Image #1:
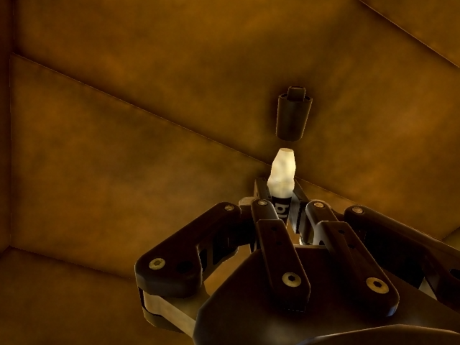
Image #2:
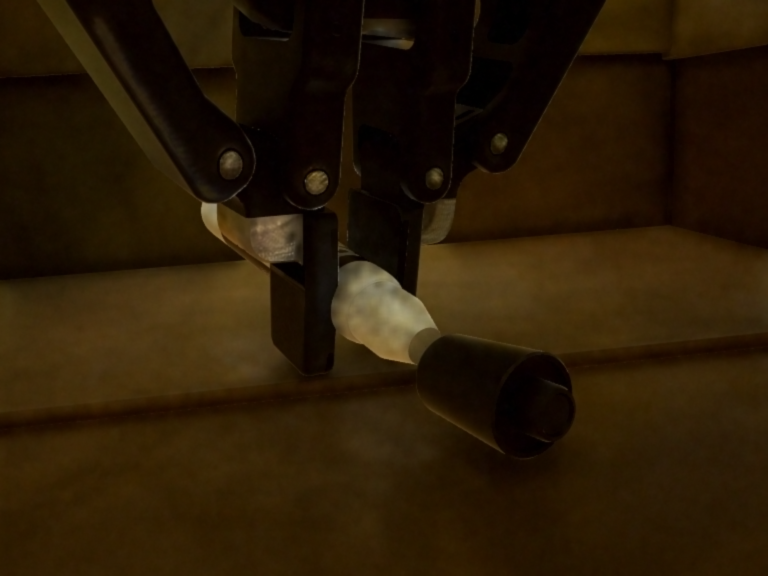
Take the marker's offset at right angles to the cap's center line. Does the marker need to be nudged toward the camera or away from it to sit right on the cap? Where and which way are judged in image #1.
Away from it
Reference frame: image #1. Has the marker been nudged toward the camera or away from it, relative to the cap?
Toward it
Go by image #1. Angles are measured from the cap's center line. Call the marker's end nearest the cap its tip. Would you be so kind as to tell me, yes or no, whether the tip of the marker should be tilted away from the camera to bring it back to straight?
No
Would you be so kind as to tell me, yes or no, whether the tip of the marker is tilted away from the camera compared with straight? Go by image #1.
Yes
